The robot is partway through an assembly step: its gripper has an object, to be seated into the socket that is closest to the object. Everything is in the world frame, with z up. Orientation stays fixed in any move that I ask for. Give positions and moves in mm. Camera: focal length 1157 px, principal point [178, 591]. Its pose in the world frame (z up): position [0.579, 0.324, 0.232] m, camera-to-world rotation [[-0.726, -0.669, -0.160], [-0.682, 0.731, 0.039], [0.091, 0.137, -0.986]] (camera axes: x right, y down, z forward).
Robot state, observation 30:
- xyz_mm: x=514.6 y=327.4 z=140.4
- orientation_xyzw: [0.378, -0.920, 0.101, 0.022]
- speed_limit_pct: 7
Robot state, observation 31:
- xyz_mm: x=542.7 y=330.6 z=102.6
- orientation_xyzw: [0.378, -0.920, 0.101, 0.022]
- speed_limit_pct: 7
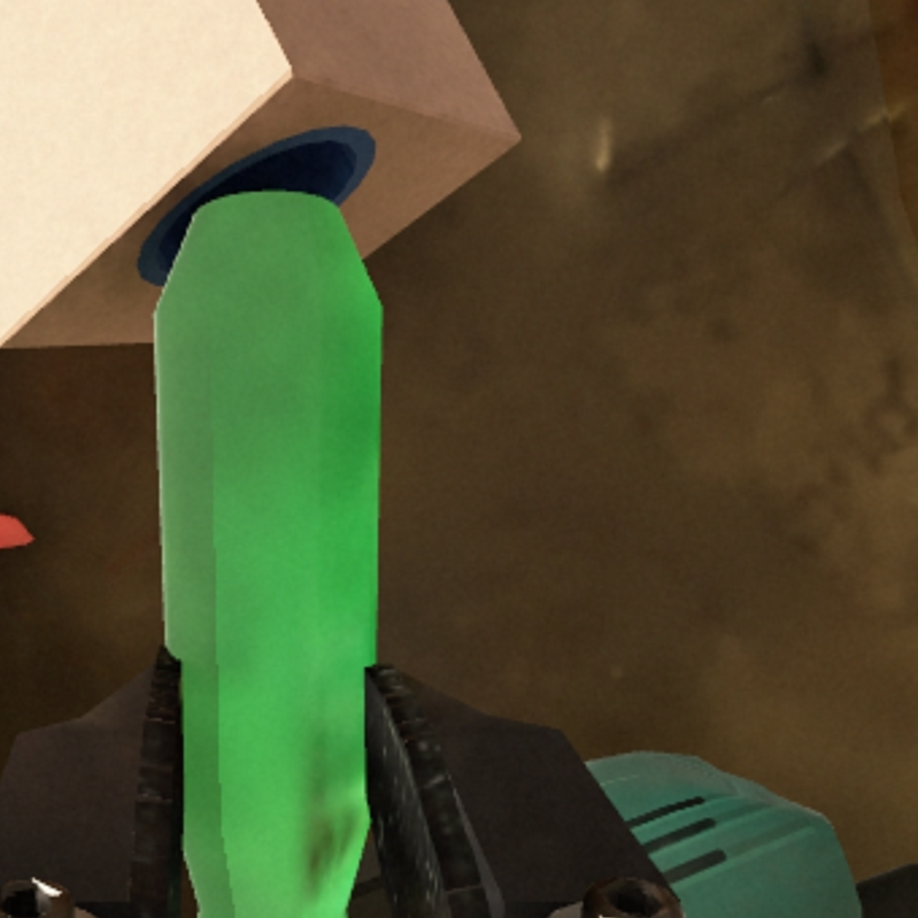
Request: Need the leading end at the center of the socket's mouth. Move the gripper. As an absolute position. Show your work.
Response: Now at x=542.7 y=330.6 z=102.6
Move by x=1.1 y=-1.8 z=-10.0
x: 542.7 + 1.1 = 543.8
y: 330.6 - 1.8 = 328.8
z: 102.6 - 10.0 = 92.6
So: x=543.8 y=328.8 z=92.6

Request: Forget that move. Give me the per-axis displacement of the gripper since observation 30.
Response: x=28.1 y=3.2 z=-37.8
